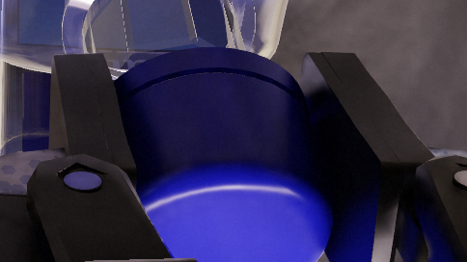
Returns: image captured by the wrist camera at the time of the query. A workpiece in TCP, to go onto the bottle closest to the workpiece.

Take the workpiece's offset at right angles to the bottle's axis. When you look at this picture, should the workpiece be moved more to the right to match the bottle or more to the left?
left
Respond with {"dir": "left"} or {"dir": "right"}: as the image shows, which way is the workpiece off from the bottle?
{"dir": "right"}
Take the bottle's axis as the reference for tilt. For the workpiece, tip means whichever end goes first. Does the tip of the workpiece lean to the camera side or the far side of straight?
It leans to the camera side, by 10°.
